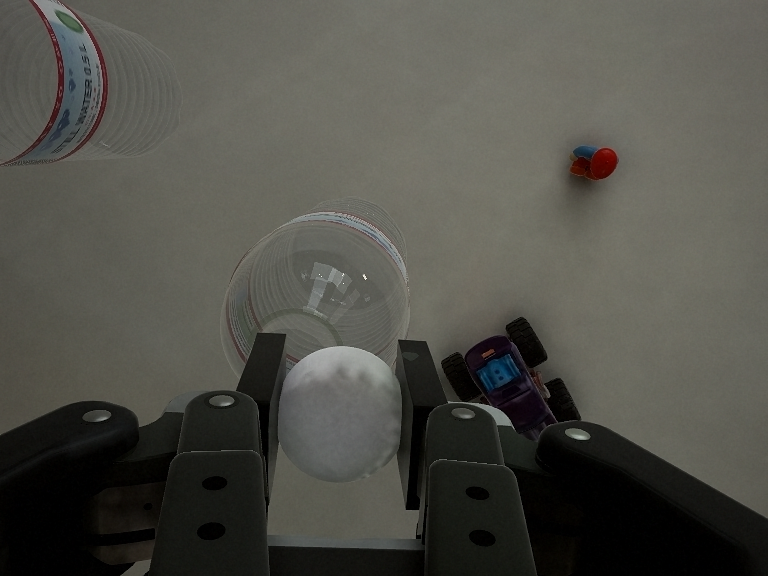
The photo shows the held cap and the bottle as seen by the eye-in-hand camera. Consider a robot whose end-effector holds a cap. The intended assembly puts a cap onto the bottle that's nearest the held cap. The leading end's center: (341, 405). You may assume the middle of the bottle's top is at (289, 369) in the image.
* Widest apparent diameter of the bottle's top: 87 px
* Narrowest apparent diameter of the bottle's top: 80 px
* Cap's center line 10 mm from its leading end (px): (341, 423)
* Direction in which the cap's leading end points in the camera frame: [-0.06, -0.22, 0.97]
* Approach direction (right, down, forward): [0.02, -0.22, 0.98]
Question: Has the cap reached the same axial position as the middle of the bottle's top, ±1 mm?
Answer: No
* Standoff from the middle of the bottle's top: 21.7 mm
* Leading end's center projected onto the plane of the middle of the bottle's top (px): (348, 372)
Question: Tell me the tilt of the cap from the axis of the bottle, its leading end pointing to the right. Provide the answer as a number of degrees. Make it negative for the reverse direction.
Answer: -4
